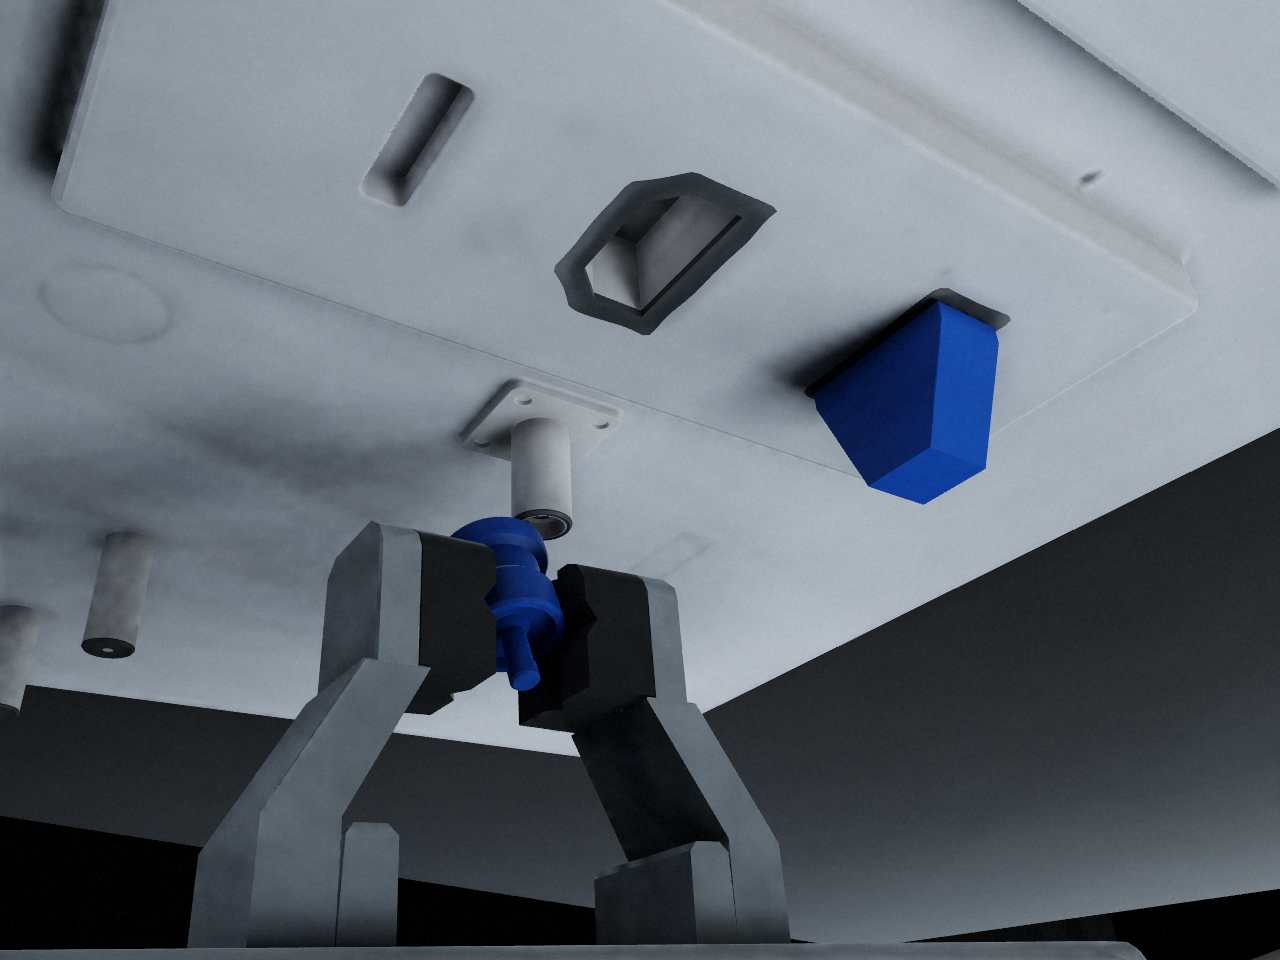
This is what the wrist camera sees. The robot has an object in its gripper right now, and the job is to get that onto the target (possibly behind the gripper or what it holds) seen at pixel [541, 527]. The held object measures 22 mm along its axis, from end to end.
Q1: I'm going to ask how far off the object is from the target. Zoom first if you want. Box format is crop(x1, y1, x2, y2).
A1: crop(270, 450, 600, 780)
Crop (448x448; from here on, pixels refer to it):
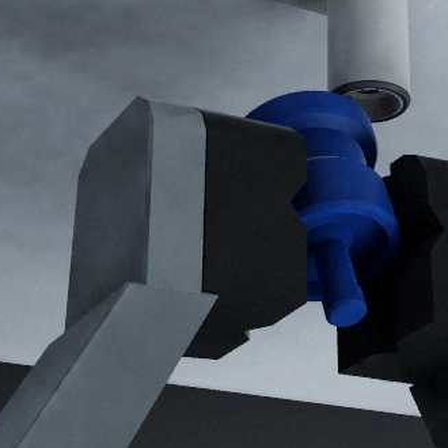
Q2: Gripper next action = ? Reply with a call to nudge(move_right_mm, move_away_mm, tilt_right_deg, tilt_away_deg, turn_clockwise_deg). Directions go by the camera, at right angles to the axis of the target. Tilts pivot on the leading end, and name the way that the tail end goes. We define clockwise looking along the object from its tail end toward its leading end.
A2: nudge(6.9, -0.1, -12, 19, 0)
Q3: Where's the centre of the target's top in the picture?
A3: (368, 105)
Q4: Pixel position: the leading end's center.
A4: (299, 142)
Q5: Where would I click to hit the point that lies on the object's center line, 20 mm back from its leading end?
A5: (341, 297)
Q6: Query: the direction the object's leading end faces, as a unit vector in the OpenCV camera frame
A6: [-0.29, -0.64, 0.72]
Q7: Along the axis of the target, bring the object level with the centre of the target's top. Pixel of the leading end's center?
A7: (299, 106)
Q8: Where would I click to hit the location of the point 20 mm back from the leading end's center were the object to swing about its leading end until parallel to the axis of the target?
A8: (296, 338)
